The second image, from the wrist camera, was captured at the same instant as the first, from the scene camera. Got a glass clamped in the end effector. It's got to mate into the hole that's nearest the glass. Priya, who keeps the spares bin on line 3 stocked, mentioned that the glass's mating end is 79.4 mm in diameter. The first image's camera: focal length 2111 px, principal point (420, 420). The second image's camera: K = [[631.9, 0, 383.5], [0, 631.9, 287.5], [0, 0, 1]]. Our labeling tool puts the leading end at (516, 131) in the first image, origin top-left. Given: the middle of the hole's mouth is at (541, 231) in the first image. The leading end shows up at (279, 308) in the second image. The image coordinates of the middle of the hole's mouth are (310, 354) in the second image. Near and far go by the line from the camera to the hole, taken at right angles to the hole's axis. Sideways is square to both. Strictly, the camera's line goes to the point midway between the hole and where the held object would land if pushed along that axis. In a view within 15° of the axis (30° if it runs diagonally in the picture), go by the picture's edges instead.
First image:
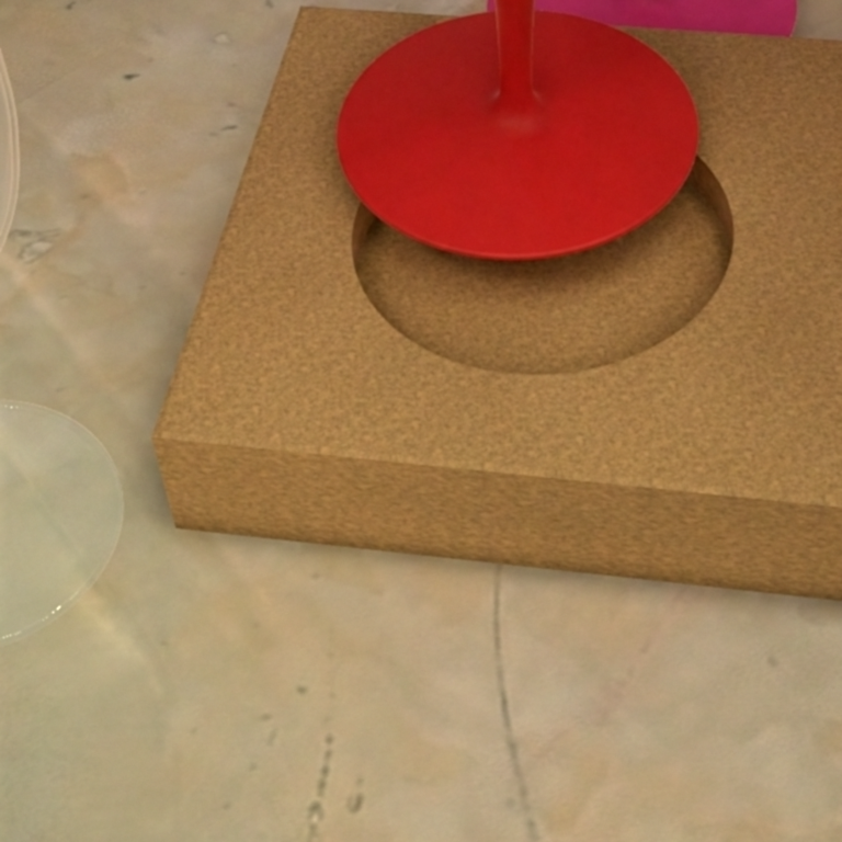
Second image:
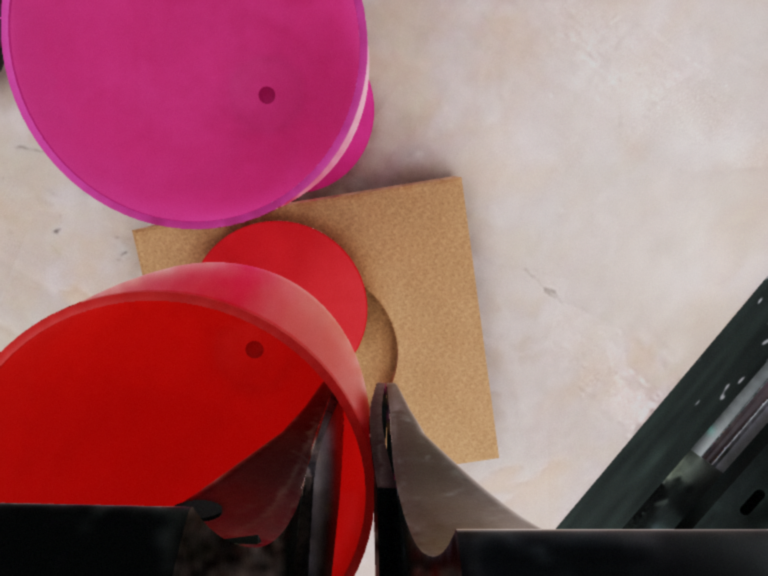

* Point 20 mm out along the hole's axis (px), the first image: (538, 162)
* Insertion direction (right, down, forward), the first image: [0.07, 0.64, 0.76]
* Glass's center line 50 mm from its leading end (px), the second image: (260, 338)
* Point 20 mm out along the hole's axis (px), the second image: (304, 367)
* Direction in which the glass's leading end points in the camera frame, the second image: [-0.02, -0.19, 0.98]
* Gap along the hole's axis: 5.3 mm
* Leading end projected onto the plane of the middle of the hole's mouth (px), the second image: (281, 306)
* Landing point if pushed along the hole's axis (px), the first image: (517, 149)

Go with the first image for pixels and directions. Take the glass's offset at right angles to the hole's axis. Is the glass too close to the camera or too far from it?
Too far
